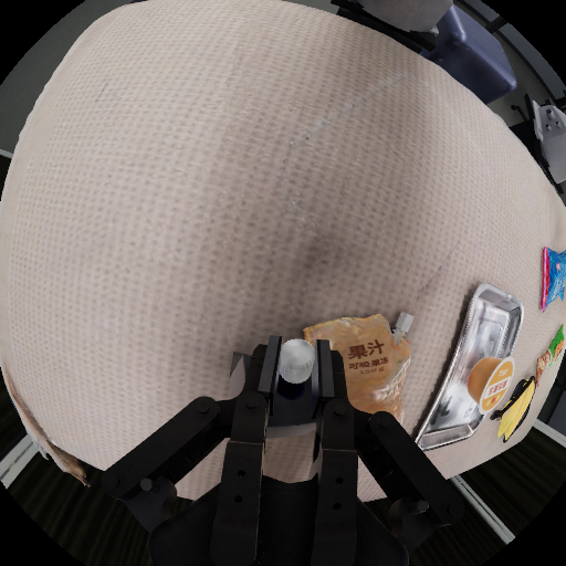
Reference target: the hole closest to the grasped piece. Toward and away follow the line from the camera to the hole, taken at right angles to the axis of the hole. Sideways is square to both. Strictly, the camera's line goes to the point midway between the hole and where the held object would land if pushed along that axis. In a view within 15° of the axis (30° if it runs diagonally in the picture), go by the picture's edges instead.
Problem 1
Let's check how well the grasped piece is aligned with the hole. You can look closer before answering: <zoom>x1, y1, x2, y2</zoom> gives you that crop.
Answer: <zoom>220, 300, 340, 420</zoom>
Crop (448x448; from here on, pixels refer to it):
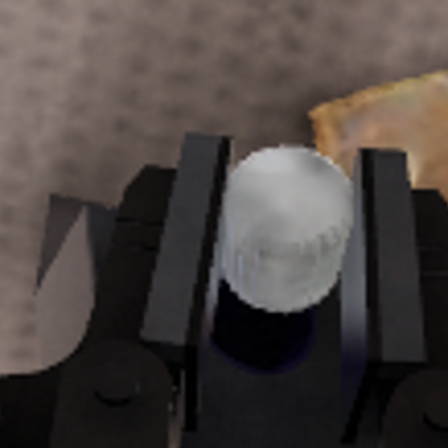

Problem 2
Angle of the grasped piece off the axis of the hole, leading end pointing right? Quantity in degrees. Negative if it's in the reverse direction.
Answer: 16

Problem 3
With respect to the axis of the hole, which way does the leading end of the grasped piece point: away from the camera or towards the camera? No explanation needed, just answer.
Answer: away

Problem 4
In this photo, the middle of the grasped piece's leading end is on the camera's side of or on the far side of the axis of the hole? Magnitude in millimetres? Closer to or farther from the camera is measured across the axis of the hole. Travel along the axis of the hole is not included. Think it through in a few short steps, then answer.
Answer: Leading end at [280, 262], hole at [257, 313]
Gap along the axis ≈ 6.3 mm
Pushed straight in, it lands at [264, 279]
Its miss has a component of 29.7 px away from the camera
Scale that way ≈ 4.93 px/mm
Offset = 29.7 / 4.93 = 6.0 mm
Answer: far side, 6.0 mm

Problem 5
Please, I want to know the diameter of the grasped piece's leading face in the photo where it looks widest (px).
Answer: 119 px

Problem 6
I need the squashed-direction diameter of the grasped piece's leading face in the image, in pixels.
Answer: 101 px

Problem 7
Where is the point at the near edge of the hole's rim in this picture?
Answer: [220, 349]

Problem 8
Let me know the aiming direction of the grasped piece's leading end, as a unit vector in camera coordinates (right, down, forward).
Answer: [-0.03, 0.76, 0.65]

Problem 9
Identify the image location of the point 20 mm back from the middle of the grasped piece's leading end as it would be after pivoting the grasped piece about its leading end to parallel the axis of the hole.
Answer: [340, 198]
